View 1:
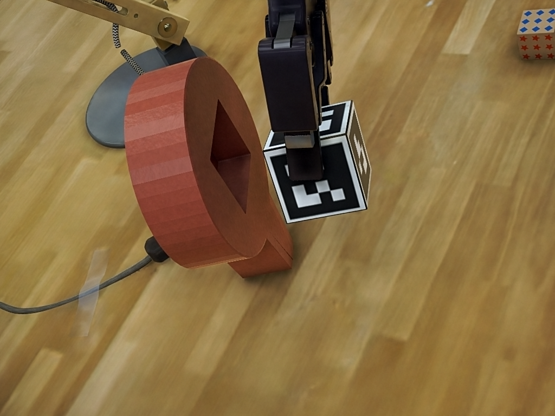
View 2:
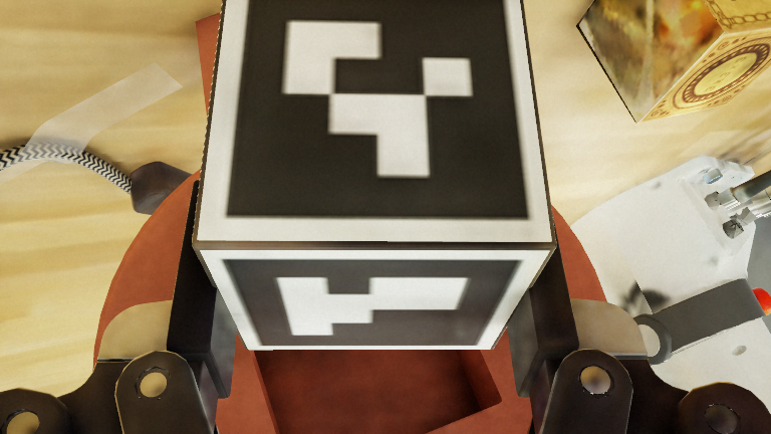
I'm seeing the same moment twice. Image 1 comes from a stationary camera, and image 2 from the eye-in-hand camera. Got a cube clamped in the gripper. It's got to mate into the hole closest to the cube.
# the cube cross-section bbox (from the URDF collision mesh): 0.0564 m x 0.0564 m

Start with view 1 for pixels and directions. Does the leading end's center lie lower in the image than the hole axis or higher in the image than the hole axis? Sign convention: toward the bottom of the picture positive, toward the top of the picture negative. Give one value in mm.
16.4
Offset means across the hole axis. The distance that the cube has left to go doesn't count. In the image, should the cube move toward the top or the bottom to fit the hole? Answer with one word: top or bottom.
top
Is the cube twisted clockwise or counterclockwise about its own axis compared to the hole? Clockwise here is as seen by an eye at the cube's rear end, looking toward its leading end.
clockwise
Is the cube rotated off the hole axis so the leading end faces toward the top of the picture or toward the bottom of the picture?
up
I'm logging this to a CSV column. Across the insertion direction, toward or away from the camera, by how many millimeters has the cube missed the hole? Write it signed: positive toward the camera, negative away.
-5.8
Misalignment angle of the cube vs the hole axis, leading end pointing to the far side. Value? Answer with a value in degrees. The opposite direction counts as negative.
-2
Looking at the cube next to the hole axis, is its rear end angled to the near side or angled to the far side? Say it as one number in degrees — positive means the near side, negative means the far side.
-2
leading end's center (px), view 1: (280, 169)
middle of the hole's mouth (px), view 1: (231, 156)
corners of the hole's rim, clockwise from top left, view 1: (218, 98), (251, 153), (245, 214), (210, 160)
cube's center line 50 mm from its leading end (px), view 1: (350, 155)
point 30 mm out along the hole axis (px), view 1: (272, 146)
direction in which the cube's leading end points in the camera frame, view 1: [-0.95, 0.18, 0.27]
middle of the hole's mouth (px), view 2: (361, 338)
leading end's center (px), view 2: (369, 237)
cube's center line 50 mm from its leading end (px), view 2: (374, 118)
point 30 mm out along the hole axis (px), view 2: (364, 306)
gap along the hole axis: 30.4 mm
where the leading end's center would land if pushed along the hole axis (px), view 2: (365, 278)
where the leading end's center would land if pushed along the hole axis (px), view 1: (240, 178)
